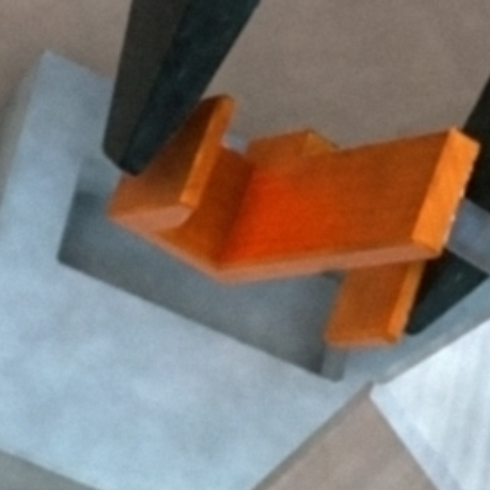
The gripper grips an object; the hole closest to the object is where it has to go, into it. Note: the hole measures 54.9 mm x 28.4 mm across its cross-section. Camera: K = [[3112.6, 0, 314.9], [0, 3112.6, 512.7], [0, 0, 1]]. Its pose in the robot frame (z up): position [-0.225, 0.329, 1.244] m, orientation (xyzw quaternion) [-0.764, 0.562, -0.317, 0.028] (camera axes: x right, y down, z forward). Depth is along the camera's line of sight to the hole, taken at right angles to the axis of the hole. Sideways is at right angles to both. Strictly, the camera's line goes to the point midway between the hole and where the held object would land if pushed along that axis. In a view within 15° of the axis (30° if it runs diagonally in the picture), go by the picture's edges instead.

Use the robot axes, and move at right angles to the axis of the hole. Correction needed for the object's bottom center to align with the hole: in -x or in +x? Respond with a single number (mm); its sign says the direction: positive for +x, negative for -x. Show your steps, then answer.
Move right ≈ 0.2 mm, along [-0.40, -0.91, 0.00]
Move away from the camera ≈ -0.5 mm, along [0.91, -0.40, 0.00]
x: 0.2 × -0.4 + -0.5 × 0.91 = -0.5 mm
So: -0.5
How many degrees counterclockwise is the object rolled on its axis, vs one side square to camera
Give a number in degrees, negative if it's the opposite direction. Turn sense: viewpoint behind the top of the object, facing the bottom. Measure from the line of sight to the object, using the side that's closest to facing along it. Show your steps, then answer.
Across its bottom, its midline runs from (224, 286) to (274, 154)
Square to the camera, that would run from (261, 293) to (237, 145)
So it's rolled about 34° clockwise
So: -34
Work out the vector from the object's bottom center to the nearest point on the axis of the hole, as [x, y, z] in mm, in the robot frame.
[-0.5, 0.0, 0.0]
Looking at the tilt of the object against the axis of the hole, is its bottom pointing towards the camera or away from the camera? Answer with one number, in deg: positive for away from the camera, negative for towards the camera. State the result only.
12
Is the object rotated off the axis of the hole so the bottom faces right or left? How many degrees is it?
left, 20 deg
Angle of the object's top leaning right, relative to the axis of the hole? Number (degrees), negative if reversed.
20
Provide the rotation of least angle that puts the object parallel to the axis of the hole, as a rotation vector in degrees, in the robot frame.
[-14, 19, 0]
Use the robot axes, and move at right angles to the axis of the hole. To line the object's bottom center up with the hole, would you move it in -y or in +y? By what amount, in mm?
0.0 mm
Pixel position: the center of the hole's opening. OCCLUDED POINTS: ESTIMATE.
(216, 257)
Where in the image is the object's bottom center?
(249, 219)
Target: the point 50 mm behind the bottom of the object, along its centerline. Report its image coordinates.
(425, 192)
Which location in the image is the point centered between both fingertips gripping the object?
(268, 243)
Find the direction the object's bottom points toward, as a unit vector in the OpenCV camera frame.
[-0.56, 0.01, 0.83]
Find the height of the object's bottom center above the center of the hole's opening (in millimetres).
13.0 mm
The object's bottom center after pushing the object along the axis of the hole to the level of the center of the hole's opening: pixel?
(216, 255)
